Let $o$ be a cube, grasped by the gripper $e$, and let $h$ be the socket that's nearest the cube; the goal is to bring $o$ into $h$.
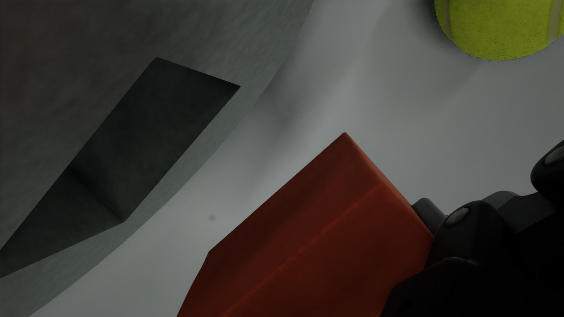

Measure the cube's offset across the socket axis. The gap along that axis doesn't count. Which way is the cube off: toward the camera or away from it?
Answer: Toward the camera, 10.6 mm.
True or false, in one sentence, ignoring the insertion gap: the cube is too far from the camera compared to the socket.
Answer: False, it is not too far from the camera.
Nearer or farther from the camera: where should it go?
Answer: farther
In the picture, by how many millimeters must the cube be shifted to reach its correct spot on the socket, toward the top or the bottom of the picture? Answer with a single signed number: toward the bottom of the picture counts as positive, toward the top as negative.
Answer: +12.0 mm
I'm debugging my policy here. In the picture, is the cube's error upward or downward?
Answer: Upward
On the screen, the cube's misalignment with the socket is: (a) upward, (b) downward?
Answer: (a) upward
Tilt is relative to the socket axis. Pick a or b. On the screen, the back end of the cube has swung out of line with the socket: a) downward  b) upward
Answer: a
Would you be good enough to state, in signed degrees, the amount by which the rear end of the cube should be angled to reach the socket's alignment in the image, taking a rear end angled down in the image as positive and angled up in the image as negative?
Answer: -2°
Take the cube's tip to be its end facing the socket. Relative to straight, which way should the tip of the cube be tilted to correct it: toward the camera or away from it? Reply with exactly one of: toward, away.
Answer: away
